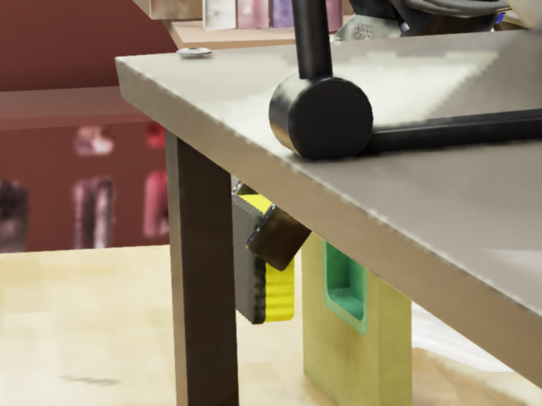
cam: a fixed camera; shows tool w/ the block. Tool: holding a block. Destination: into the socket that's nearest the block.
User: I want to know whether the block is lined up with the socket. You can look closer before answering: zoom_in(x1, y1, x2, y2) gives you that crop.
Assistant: zoom_in(210, 126, 490, 406)
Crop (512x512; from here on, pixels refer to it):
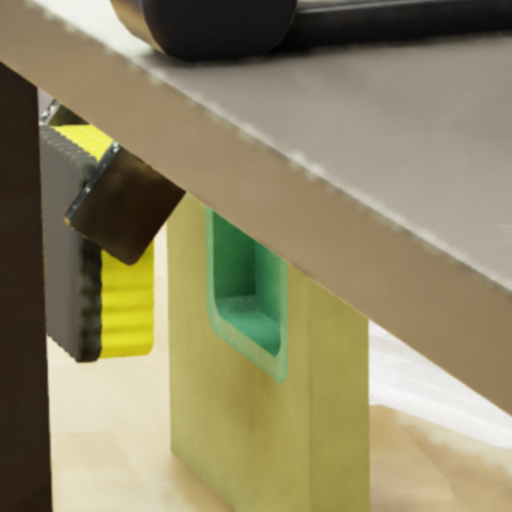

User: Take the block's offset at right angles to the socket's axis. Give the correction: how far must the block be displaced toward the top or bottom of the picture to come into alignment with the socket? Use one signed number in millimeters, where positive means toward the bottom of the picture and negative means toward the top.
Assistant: +2.5 mm

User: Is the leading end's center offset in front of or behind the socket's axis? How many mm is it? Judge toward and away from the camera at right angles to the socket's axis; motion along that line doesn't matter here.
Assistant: behind, 1.1 mm

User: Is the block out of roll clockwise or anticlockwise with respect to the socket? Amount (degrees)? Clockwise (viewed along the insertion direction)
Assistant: 0°

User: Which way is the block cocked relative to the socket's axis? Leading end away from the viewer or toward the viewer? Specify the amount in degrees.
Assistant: 0°

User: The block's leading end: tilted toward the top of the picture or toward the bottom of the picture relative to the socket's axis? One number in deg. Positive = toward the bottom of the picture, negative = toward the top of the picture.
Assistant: 1
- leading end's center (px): (125, 237)
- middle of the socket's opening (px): (245, 236)
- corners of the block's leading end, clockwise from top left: (97, 120), (156, 159), (155, 359), (96, 310)
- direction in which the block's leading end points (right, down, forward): [0.96, -0.05, 0.28]
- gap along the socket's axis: 31.1 mm
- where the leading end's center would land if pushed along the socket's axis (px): (242, 227)
